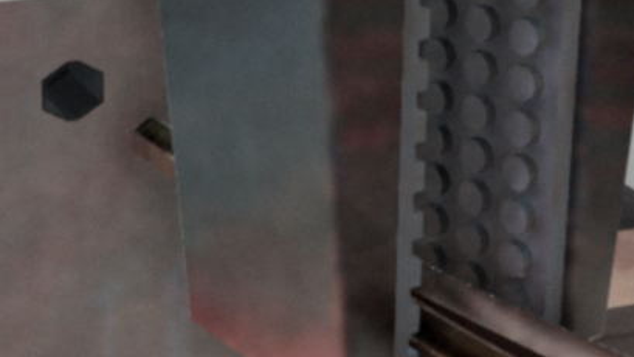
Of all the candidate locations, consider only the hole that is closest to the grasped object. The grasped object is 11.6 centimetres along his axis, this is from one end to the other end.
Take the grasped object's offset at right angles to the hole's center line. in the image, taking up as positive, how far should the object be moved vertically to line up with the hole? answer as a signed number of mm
+6 mm
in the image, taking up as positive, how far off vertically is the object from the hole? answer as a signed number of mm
-6 mm
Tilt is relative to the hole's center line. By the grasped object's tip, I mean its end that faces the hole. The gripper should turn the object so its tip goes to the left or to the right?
So the tip goes to the right.
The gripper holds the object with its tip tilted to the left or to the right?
The tip is tilted to the left.
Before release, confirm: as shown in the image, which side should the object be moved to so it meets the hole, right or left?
Left
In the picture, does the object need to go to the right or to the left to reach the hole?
It needs to go to the left.
